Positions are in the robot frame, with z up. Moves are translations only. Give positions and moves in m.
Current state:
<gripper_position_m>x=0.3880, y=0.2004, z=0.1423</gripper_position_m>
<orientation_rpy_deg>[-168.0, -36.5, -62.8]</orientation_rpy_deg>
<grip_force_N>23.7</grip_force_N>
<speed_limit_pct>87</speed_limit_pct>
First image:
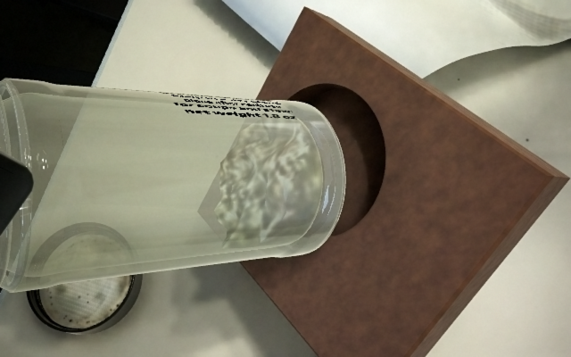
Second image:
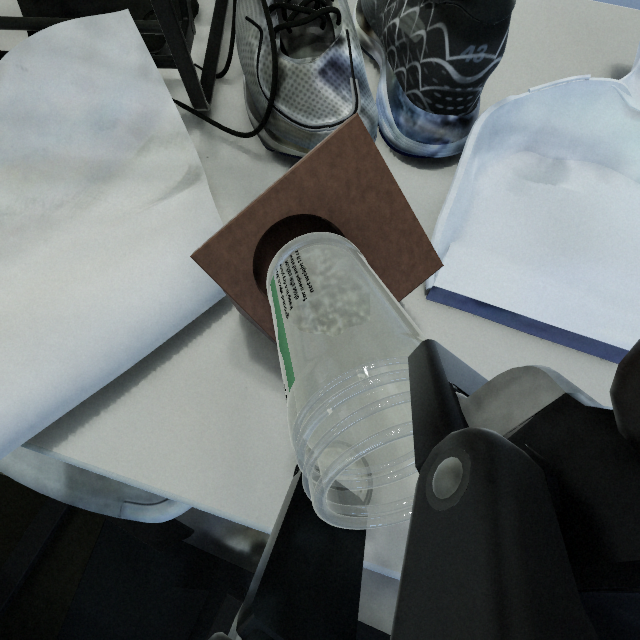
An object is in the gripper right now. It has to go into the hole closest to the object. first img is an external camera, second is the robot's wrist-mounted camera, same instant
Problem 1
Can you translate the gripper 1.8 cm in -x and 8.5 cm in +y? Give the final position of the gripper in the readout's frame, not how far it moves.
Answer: x=0.3700, y=0.2854, z=0.1423
